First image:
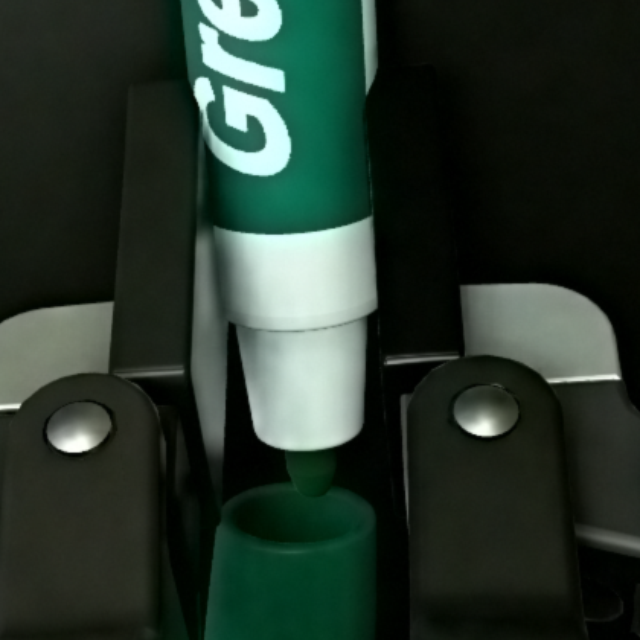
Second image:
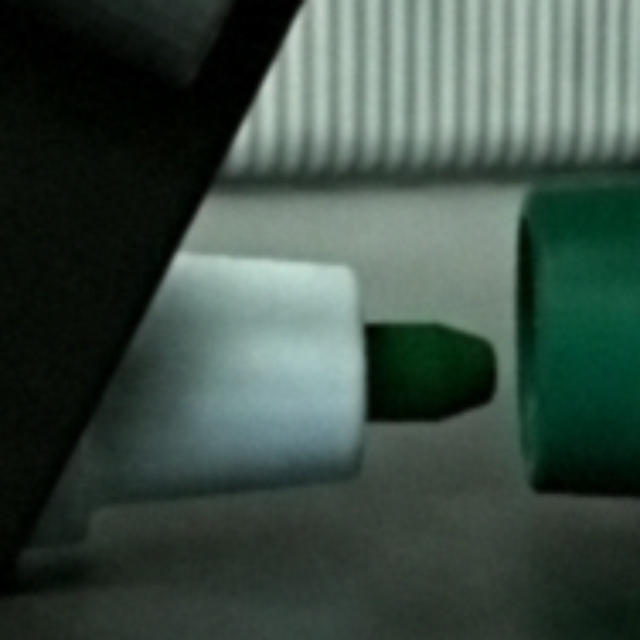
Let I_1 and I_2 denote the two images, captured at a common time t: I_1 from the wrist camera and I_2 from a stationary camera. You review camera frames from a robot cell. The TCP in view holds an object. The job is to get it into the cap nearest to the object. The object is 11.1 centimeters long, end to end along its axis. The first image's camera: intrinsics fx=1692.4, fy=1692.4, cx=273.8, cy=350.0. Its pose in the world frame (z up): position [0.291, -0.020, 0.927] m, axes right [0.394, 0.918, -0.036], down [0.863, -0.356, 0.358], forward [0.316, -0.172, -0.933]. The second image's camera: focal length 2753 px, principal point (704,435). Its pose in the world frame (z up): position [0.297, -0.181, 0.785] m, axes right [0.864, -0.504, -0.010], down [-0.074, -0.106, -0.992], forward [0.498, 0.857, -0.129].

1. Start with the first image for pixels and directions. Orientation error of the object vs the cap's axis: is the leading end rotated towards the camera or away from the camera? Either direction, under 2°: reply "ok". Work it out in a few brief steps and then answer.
If it were straight, the object would be seen about 64° from end-on
It's seen about 63° from end-on
Its tail end leans 64 - 63 = 1° towards the camera, so its leading end points away from the camera
So: ok
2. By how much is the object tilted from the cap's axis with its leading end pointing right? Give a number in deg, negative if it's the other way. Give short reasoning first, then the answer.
Leading end at (313,491)
30 mm back along its center line: (293,212)
If it were straight, that would be at (314,210)
The difference has a component of 21.5 px left
At about 10.4 px/mm, that's 21.5 / 10.4 = 2.1 mm
Its tail end leans asin(2.1 / 30) = 4° that way, so its leading end points right
So: 4
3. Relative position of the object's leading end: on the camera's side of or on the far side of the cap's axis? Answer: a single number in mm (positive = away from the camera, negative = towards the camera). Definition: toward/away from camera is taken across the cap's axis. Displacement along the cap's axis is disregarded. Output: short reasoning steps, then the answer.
The first image: leading end at (313,491), cap at (296,514)
The second image: leading end at (494,371), cap at (528,339)
Let g be the gap along the axis, d the offset away from the first image's camera, and s the offset to the right in the first image
s ≈ 1.7 mm
In the first image it looks 2.3 mm out along the axis: 0.9 g + 0.44 d = 2.3
In the second image it looks 1.6 mm across the axis (down is positive): 1.0 d - 0.08 s = 1.6
Solving: g = 1.7 mm, d = 1.7 mm
So: 1.7
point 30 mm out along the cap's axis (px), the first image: (296,232)
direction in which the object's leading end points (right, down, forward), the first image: [0.07, 0.93, 0.37]
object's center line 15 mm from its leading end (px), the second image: (201,375)
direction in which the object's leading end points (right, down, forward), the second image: [0.98, -0.02, 0.19]
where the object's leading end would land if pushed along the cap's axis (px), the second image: (526,370)
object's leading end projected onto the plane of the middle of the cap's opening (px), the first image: (313,506)
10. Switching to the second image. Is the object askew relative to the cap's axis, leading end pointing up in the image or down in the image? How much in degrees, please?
down, 1°
